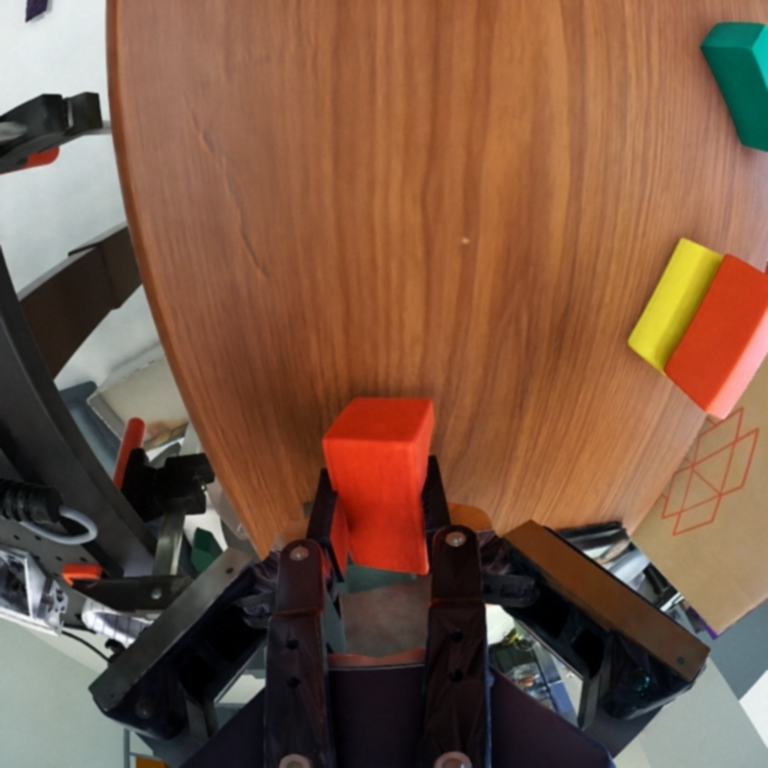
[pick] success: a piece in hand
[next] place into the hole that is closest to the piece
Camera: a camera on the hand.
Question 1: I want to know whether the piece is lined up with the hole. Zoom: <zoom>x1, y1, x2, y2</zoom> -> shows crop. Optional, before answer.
<zoom>250, 390, 570, 710</zoom>
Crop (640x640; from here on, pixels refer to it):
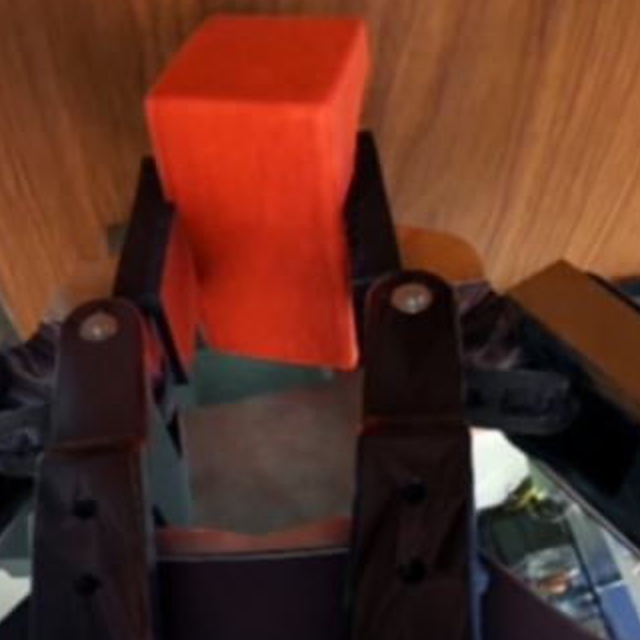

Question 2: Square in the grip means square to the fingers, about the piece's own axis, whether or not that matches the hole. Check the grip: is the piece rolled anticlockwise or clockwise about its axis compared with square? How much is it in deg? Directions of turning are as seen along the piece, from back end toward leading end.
17° clockwise

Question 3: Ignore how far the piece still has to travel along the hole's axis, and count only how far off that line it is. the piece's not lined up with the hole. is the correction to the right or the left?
to the left

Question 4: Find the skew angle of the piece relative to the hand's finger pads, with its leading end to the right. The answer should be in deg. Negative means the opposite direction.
-1

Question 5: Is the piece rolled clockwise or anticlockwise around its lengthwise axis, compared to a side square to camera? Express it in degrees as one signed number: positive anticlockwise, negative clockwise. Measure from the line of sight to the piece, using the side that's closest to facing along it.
-21

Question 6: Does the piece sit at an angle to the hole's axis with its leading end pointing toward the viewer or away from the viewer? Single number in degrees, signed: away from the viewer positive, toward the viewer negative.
-13

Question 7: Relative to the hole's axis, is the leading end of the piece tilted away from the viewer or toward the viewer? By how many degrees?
13° toward

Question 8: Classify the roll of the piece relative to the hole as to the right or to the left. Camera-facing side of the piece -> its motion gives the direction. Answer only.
left

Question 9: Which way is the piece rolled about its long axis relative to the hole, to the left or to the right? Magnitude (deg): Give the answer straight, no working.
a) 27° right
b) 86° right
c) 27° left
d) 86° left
c

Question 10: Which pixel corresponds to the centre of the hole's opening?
(242, 328)

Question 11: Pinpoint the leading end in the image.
(298, 309)

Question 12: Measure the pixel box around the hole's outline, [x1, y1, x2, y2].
[159, 252, 335, 410]

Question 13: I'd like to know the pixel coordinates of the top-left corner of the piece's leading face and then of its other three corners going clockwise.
(251, 252), (382, 266), (354, 374), (206, 352)

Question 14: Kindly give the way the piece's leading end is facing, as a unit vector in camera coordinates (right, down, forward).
[0.12, 0.91, 0.40]

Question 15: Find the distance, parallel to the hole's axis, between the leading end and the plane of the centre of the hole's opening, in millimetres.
7.4 mm

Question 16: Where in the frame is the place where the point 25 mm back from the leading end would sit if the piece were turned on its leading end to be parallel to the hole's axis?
(287, 241)

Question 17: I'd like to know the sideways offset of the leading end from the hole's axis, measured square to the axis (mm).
12.3
